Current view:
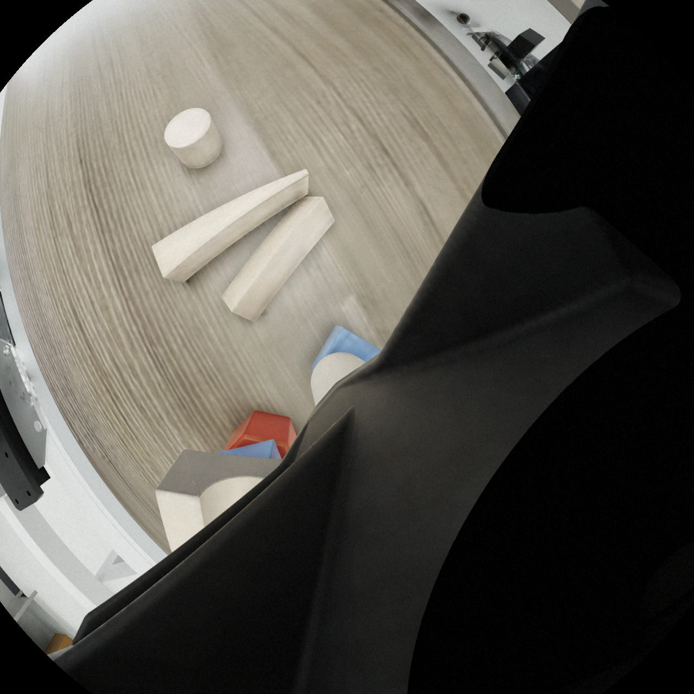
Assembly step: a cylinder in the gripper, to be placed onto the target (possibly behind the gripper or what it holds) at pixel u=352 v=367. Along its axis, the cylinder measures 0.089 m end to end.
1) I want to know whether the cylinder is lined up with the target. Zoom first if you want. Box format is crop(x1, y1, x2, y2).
crop(250, 300, 420, 470)
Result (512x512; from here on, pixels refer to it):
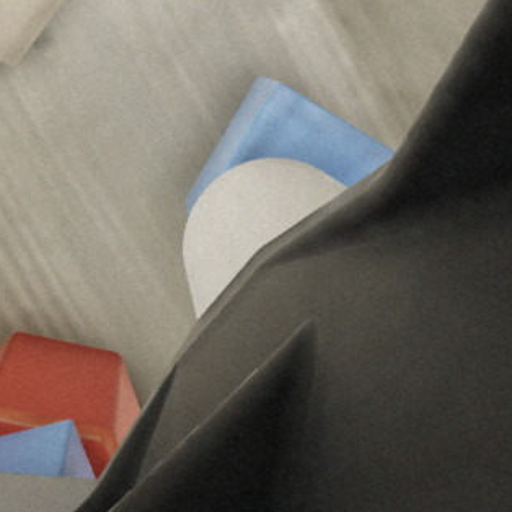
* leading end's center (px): (273, 246)
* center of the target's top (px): (309, 202)
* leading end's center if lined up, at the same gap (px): (311, 204)
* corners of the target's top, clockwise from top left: (278, 80), (428, 171), (338, 317), (187, 233)
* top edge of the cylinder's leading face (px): (272, 157)
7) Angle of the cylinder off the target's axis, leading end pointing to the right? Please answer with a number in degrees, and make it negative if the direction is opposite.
-1
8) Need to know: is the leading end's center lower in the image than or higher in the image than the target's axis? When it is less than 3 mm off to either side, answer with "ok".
lower
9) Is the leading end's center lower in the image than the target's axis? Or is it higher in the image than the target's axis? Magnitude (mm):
7 mm lower
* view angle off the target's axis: 14°
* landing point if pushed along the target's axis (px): (271, 244)
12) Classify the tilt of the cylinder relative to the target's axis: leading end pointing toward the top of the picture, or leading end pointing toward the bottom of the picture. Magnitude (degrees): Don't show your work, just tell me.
1° down
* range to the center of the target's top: 14.6 cm
